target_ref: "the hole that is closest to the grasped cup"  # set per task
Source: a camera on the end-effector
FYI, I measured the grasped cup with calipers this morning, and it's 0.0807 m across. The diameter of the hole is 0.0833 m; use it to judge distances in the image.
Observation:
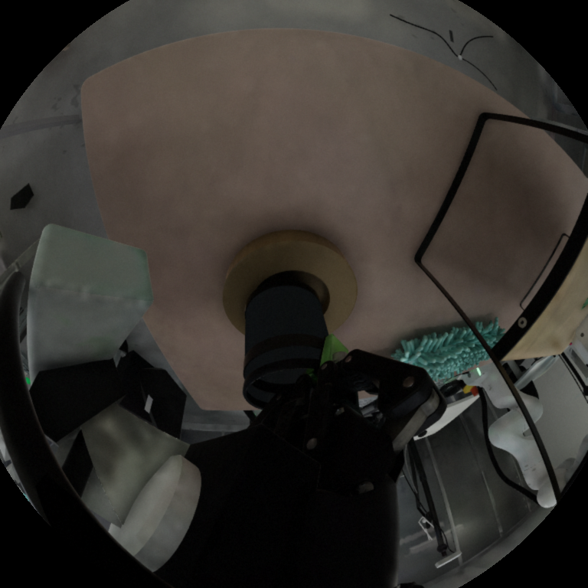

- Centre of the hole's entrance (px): [291, 303]
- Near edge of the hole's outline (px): [288, 270]
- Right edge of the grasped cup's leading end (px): [320, 304]
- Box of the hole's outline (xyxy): [252, 270, 329, 330]
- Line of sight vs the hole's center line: 41 degrees
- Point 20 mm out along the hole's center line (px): [293, 316]
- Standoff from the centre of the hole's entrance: 4.2 mm
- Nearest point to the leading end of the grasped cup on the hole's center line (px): [291, 306]
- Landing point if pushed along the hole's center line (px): [282, 307]
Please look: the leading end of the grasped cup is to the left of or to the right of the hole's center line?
Left
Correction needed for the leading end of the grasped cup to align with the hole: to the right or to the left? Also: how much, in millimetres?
Right, 9.4 mm
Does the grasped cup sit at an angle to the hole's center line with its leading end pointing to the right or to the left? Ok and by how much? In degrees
Left, 1 degree
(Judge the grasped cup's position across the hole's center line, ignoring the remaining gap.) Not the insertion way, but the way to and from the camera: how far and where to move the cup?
3.4 mm closer to the camera
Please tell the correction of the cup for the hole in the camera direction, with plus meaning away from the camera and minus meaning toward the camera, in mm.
-3.4 mm
